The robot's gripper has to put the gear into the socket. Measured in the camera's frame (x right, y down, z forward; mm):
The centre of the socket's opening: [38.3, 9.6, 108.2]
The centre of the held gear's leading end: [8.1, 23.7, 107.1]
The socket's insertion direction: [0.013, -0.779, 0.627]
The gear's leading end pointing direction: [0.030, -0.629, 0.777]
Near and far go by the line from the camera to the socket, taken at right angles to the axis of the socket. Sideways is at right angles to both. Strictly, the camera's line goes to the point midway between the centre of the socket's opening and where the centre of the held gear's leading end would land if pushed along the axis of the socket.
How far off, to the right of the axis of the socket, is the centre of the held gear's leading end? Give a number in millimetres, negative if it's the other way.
-31
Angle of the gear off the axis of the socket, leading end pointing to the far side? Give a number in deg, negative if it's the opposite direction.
12.1
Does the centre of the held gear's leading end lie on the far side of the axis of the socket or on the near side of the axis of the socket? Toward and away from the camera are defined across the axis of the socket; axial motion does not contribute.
Far side
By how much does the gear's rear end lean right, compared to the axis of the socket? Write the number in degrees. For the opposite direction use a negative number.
1.8
